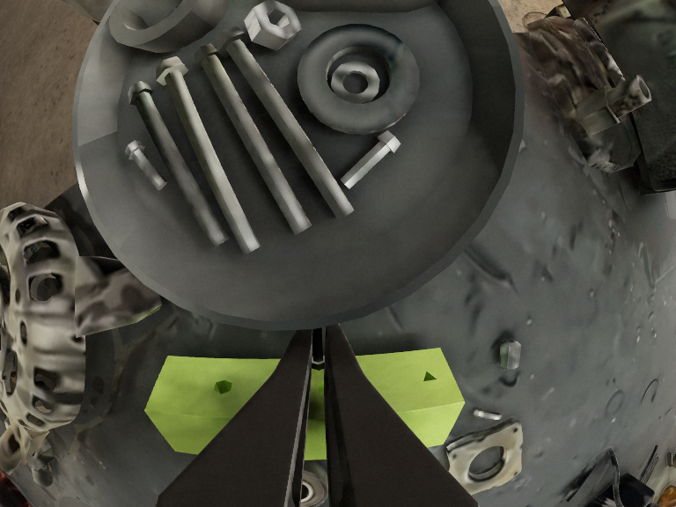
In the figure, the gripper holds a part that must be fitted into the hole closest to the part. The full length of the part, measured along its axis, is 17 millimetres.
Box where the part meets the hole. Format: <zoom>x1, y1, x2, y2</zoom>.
<zoom>250, 300, 370, 420</zoom>
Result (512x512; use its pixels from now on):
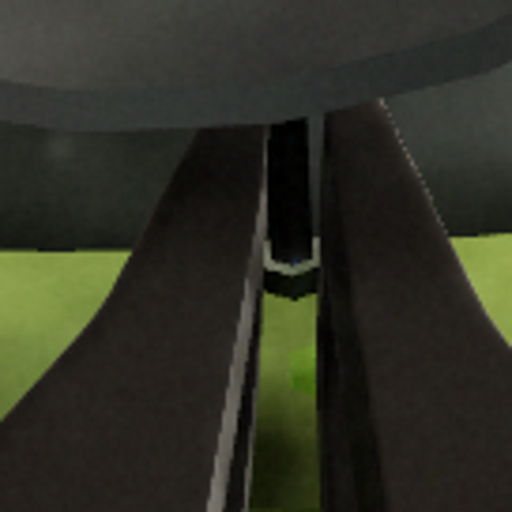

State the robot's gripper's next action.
Swing the part's rear end 13.2 degrees toward the viewer, pivoting on its leading end. Move the part 2.6 mm to the right and 2.3 mm toward the viewer. Then push it straight in.

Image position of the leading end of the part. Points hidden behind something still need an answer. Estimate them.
[293, 282]

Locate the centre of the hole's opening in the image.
[327, 371]

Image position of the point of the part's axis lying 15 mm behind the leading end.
[284, 126]

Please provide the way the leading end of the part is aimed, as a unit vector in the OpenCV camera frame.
[0.02, 0.97, 0.24]

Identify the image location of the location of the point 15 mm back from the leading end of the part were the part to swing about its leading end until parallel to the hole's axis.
[286, 151]

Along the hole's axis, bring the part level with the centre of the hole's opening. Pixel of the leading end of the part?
[297, 352]
